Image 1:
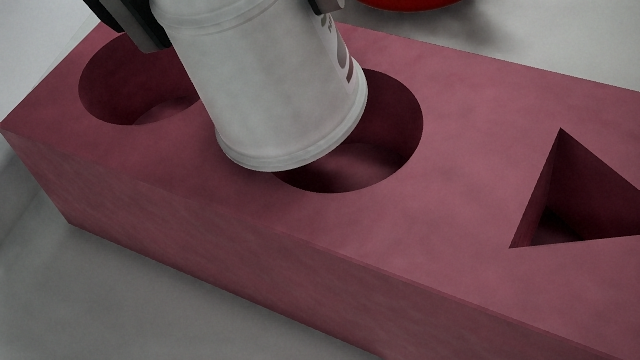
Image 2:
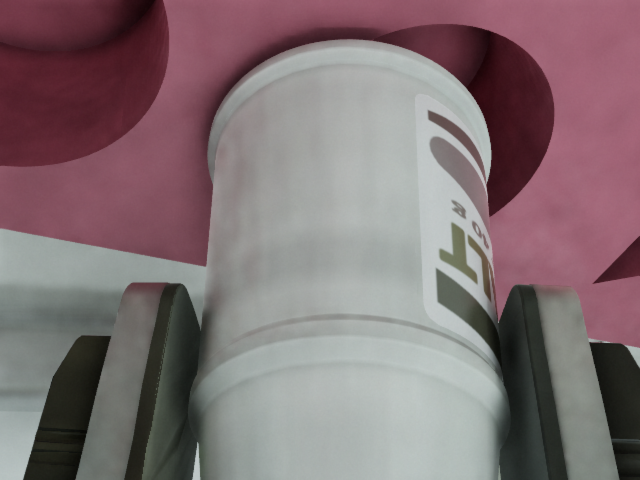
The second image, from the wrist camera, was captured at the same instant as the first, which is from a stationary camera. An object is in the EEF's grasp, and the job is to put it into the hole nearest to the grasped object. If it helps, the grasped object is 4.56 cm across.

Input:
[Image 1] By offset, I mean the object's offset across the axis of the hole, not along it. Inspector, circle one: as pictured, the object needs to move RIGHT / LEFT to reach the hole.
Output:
Right
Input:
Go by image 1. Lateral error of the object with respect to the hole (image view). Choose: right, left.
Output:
Left
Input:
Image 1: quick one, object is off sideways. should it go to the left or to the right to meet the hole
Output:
to the right
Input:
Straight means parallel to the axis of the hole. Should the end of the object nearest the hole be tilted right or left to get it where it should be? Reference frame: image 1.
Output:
left
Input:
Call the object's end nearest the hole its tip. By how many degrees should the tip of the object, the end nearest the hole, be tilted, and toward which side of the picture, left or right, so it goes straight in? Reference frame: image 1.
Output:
10° to the left
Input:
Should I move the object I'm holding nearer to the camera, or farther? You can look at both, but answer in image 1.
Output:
I should move it nearer.
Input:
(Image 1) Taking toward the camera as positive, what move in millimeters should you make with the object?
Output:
6 mm
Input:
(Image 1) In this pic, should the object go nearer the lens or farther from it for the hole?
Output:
Nearer
